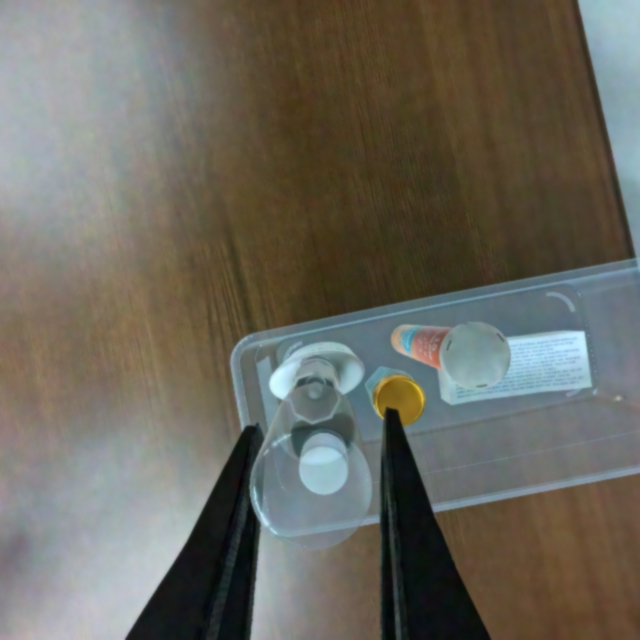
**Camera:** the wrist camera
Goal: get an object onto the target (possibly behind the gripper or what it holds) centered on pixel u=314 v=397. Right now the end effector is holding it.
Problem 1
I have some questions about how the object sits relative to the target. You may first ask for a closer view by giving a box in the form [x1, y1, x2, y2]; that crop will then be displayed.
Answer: [230, 310, 420, 500]
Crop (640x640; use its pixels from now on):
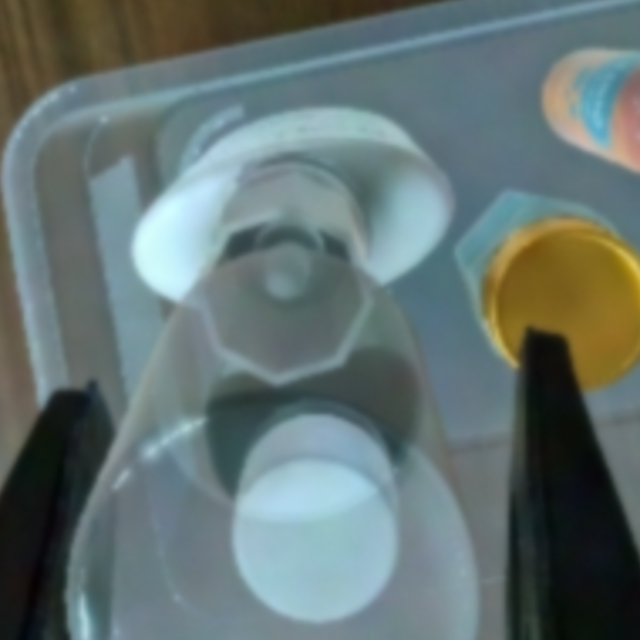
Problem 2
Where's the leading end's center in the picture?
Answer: (288, 384)
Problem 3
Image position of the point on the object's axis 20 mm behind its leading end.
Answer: (283, 454)
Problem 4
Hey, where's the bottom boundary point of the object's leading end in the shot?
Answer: (288, 521)
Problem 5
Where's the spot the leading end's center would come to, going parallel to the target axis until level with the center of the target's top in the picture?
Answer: (294, 315)
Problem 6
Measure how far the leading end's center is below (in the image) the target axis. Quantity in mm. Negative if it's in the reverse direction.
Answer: 2.9
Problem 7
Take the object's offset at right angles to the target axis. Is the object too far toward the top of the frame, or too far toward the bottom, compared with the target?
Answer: Too far toward the bottom
